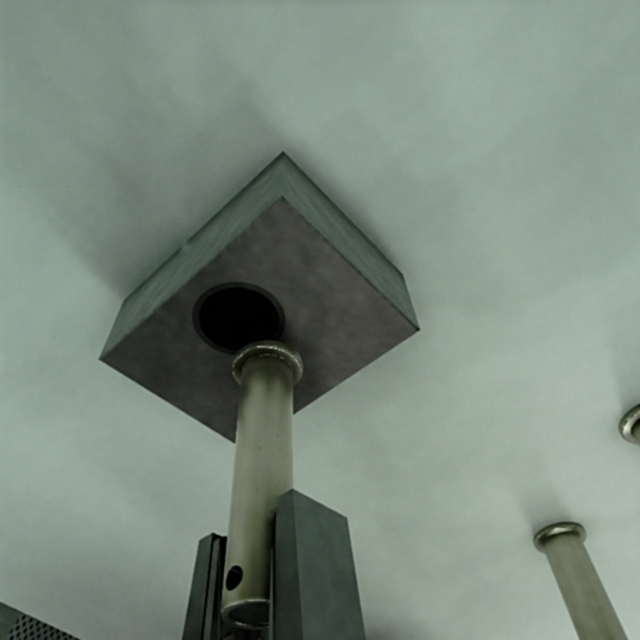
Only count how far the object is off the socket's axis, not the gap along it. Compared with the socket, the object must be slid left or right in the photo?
Left
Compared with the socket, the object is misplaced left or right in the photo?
Right
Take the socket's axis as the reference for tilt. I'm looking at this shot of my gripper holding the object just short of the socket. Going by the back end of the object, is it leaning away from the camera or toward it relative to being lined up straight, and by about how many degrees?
Away from the camera, 3°
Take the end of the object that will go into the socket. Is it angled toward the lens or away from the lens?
Toward the lens
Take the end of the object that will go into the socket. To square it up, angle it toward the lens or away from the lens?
Away from the lens
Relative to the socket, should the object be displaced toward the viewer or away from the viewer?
Toward the viewer
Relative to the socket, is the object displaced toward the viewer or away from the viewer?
Away from the viewer
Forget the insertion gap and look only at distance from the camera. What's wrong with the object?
Too far from the camera.
